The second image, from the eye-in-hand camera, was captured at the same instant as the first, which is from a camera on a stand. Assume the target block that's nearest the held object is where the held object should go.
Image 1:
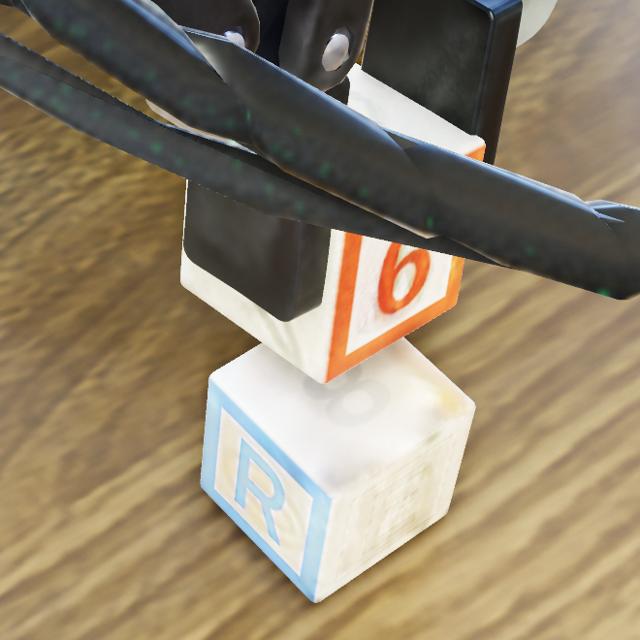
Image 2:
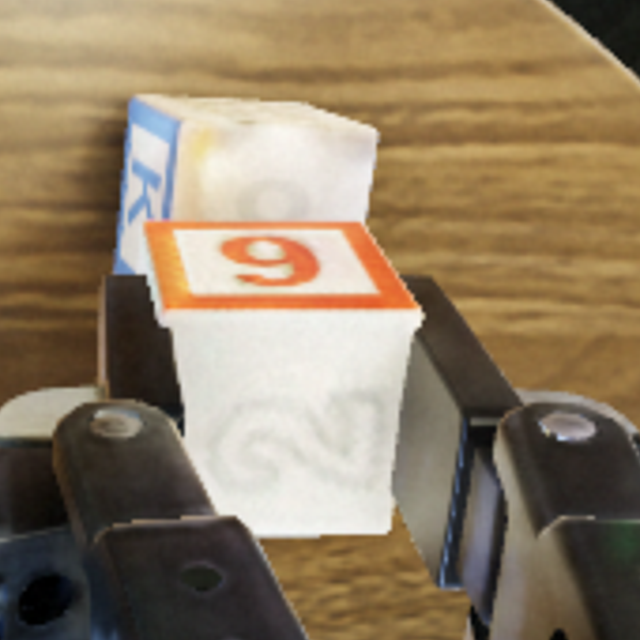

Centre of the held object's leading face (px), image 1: [318, 296]
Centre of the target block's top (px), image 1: [343, 388]
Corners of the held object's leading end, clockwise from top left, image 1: [174, 284], [315, 212], [461, 308], [322, 389]
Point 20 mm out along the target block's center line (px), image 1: [356, 298]
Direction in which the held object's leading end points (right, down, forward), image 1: [-0.11, 0.74, 0.67]
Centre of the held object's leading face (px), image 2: [241, 323]
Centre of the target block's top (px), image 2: [269, 228]
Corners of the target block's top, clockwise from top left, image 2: [178, 118], [382, 128], [353, 329], [158, 326]
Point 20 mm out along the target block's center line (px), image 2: [321, 266]
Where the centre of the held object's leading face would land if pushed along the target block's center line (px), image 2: [227, 309]
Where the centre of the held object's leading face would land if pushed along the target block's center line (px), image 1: [315, 324]
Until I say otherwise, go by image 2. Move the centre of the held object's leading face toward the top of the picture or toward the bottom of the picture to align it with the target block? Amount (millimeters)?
Up, 11.3 mm
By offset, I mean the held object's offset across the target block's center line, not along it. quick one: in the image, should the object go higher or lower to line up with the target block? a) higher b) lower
a
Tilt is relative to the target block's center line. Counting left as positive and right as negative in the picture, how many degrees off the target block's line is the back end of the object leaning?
8.8°
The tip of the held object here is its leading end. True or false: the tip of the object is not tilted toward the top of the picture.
False
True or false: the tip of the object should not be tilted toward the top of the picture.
True
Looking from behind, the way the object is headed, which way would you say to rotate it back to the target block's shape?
Clockwise.
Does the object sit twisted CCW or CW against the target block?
It sits twisted 3.5° CCW.
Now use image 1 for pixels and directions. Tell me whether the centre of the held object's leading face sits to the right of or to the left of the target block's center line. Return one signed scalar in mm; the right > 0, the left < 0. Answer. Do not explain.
-5.4
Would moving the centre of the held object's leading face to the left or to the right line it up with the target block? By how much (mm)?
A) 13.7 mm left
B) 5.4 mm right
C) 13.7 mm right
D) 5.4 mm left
B
